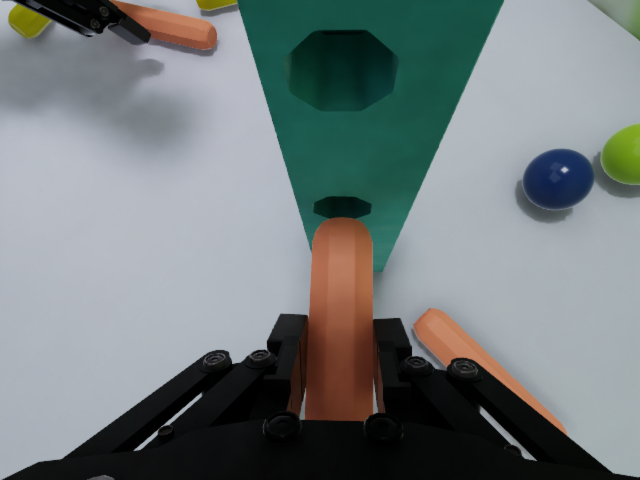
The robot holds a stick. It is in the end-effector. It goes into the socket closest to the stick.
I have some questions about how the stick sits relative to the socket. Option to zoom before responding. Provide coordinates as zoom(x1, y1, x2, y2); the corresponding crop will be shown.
zoom(160, 120, 520, 480)
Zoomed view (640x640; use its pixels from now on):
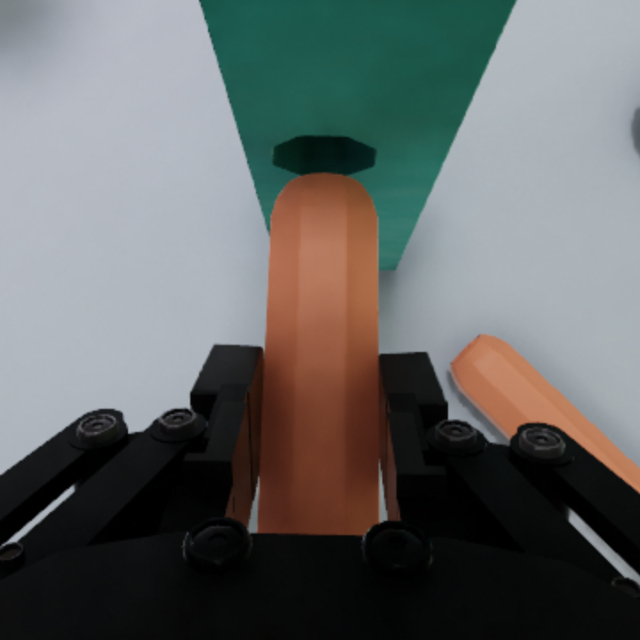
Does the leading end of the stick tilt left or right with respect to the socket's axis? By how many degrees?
0°
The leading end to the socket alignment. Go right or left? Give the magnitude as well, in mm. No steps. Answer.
0.4 mm left
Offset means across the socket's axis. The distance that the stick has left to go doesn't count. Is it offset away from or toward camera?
Toward
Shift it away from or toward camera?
Away
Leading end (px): (324, 185)
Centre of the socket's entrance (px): (323, 157)
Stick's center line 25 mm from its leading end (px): (322, 322)
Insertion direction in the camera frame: [0.04, -0.95, 0.31]
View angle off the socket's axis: 67°
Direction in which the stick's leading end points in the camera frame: [0.04, -0.95, 0.30]
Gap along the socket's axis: 6.6 mm
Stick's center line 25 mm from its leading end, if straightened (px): (321, 322)
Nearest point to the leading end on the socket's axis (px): (322, 190)
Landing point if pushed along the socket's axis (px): (325, 152)
